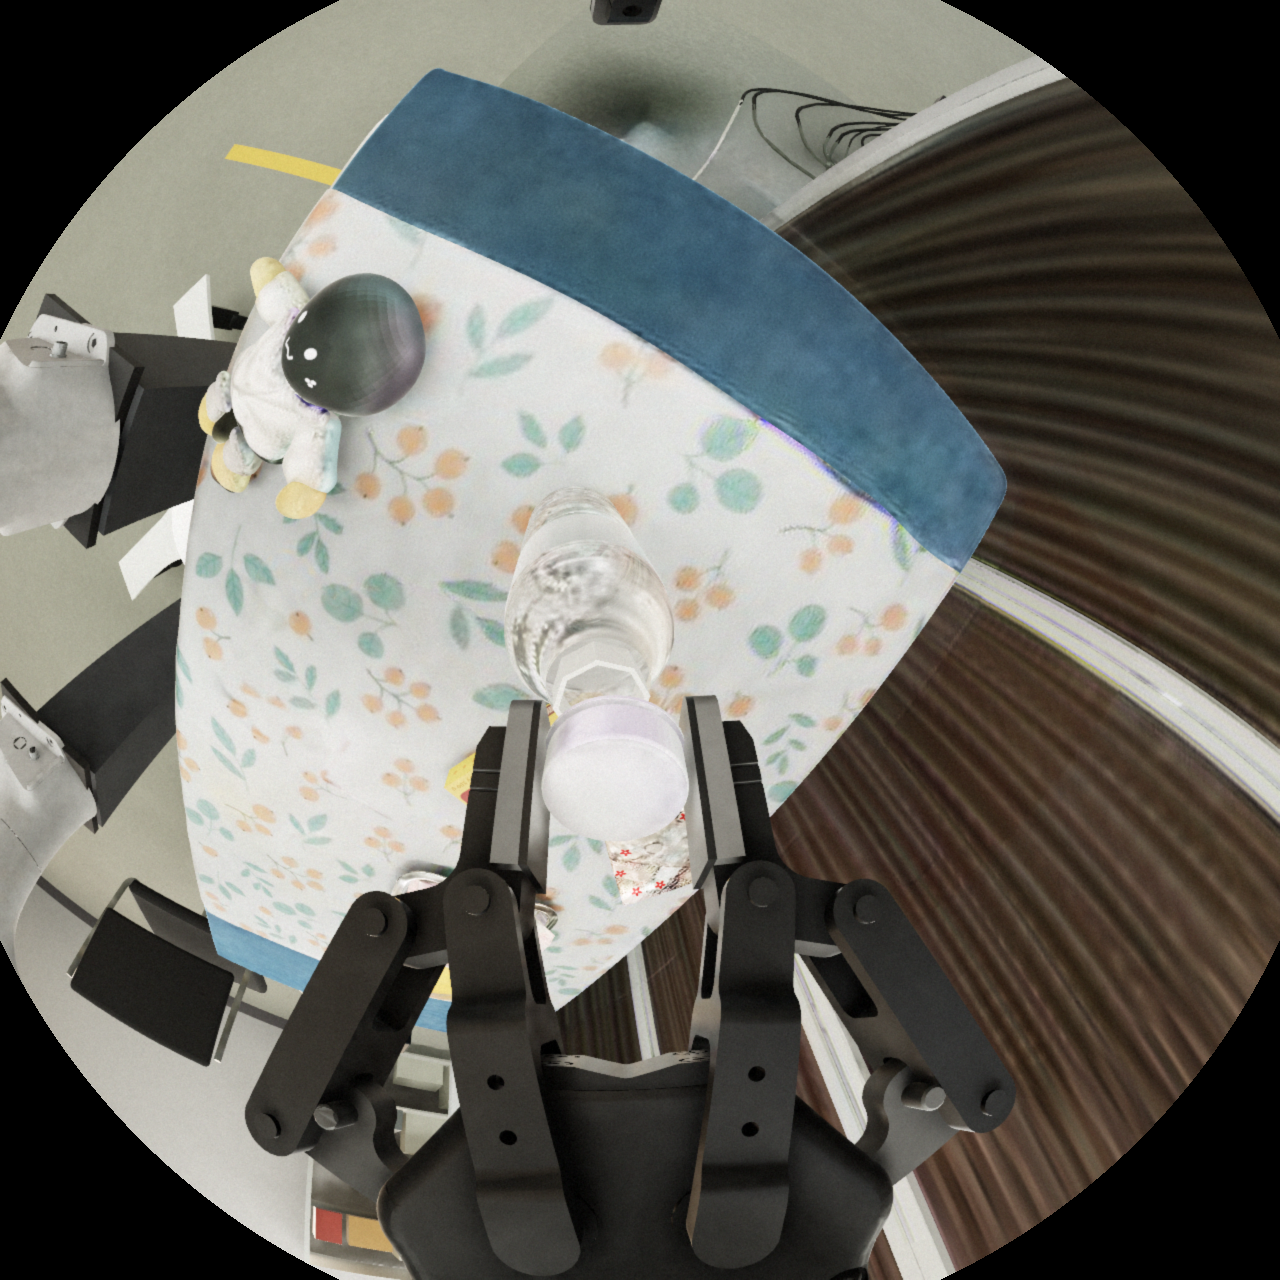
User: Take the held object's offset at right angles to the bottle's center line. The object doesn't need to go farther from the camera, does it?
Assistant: Yes, it does.
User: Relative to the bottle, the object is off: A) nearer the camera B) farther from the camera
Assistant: A
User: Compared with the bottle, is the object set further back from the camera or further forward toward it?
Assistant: Further forward
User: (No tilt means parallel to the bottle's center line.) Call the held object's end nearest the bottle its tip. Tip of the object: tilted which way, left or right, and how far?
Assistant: 6.2° to the right
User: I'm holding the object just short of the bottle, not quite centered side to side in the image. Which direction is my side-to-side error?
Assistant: Rightward.
